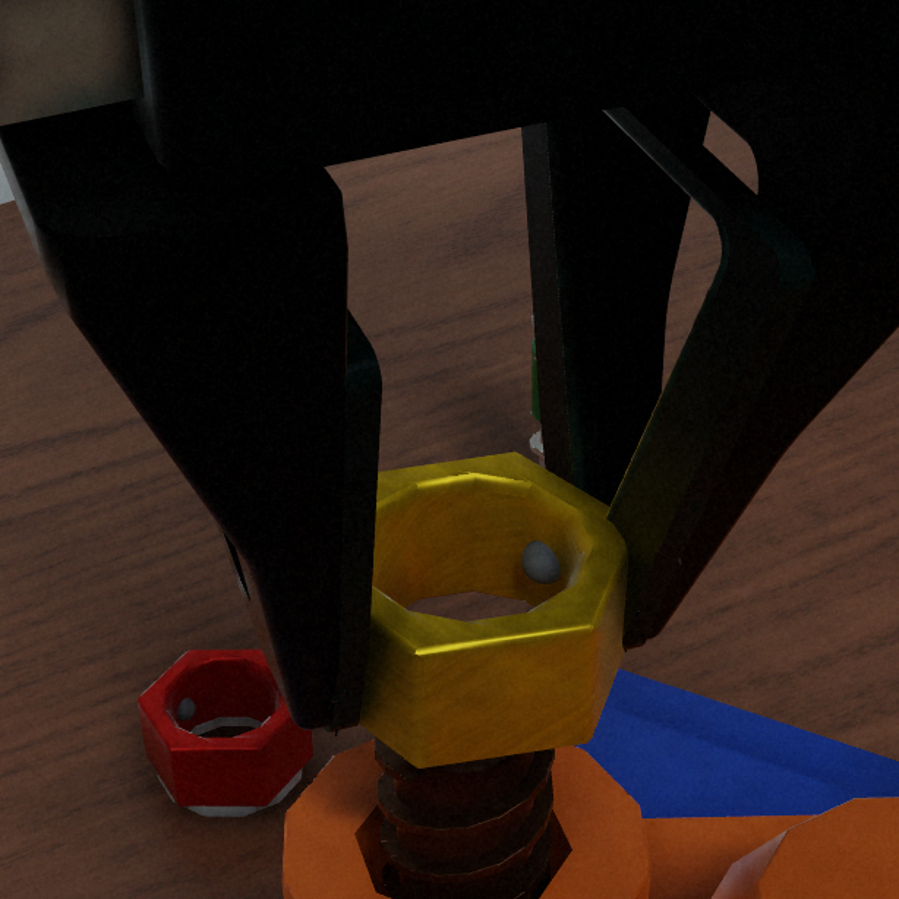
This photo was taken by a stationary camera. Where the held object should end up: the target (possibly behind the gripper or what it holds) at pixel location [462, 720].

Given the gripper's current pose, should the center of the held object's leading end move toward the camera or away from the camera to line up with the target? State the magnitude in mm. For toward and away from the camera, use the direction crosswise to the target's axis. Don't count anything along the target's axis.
away, 5 mm

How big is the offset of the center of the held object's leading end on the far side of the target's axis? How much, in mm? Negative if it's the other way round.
-5

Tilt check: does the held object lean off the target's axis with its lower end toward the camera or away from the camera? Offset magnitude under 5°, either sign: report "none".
none
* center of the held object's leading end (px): [469, 663]
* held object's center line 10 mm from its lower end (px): [469, 590]
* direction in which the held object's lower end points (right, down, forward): [0.10, 0.75, 0.66]
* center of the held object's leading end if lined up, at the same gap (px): [461, 631]
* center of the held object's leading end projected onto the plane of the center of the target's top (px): [470, 752]
